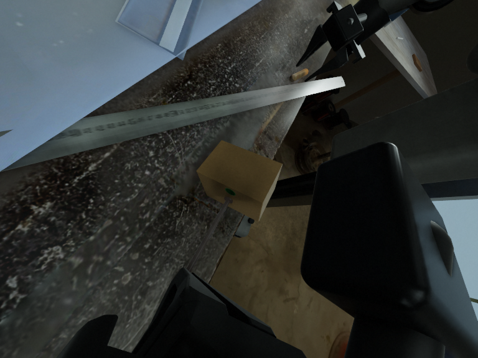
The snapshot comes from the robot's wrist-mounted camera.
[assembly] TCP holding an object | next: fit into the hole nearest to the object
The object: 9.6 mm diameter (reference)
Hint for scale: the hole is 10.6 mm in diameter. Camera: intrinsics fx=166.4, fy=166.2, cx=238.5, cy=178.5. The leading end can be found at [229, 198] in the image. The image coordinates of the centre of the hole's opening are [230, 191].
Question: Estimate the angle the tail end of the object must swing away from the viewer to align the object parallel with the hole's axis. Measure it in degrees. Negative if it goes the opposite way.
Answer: 2
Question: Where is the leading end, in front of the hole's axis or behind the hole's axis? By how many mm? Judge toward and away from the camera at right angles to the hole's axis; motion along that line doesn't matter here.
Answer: Hard to tell from this view: probably between 0.0 mm and 12.0 mm behind. I'd look again from closer, or from another side.
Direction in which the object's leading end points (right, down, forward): [0.43, -0.76, 0.49]
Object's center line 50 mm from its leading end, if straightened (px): [200, 244]
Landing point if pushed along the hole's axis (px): [231, 194]
